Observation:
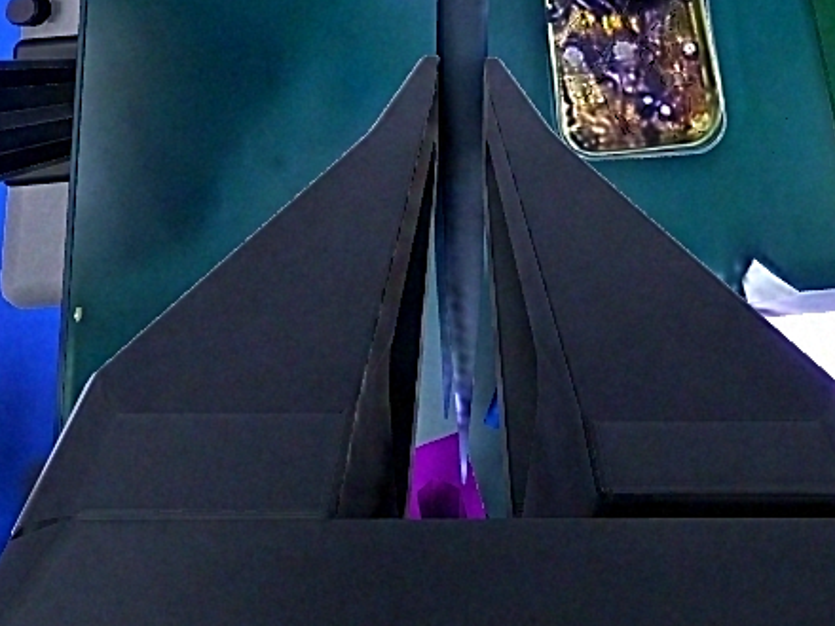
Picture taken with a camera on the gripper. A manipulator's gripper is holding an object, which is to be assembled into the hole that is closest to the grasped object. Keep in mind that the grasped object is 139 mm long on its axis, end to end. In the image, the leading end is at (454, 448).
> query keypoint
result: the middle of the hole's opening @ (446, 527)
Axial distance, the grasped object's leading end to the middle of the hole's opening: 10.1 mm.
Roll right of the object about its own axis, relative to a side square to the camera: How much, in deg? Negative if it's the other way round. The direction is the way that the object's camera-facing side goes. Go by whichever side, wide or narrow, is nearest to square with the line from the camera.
18
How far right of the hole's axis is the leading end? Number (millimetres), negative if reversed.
1.2
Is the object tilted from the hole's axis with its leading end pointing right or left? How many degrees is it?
Right, 1°
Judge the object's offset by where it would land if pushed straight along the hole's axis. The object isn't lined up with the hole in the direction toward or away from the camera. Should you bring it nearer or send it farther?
Nearer
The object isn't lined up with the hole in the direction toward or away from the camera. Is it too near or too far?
Too far
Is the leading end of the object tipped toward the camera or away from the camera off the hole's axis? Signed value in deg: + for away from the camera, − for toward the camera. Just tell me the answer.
-6
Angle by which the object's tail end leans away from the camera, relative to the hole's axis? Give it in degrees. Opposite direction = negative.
6
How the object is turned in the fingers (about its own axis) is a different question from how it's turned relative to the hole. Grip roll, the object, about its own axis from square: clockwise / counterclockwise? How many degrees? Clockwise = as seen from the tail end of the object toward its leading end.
Counterclockwise, 17°
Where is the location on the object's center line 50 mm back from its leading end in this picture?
(457, 251)
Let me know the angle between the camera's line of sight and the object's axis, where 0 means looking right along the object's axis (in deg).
37°
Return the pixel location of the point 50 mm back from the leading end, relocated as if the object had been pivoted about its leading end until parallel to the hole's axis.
(461, 272)
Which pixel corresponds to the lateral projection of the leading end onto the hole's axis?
(447, 495)
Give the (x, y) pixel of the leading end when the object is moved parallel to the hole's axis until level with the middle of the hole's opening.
(453, 479)
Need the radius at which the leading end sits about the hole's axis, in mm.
8.7 mm
